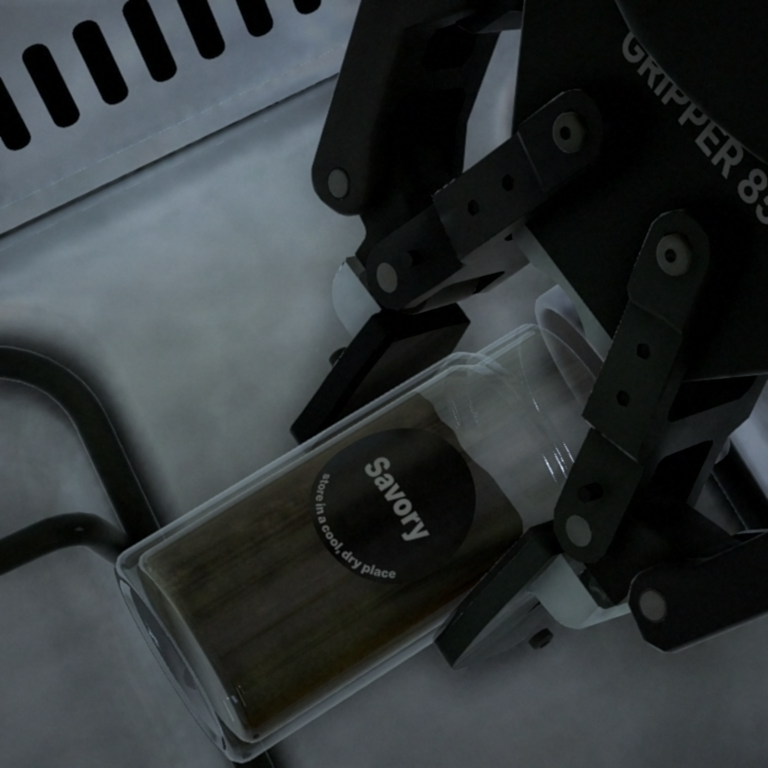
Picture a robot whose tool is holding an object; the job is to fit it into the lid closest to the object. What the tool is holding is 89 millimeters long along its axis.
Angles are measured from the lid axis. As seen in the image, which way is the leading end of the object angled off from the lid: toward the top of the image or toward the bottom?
bottom
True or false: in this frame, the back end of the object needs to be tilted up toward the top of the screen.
False
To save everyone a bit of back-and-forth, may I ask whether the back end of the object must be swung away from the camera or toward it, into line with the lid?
Away
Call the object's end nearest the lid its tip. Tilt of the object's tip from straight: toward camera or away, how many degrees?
Away, 9°
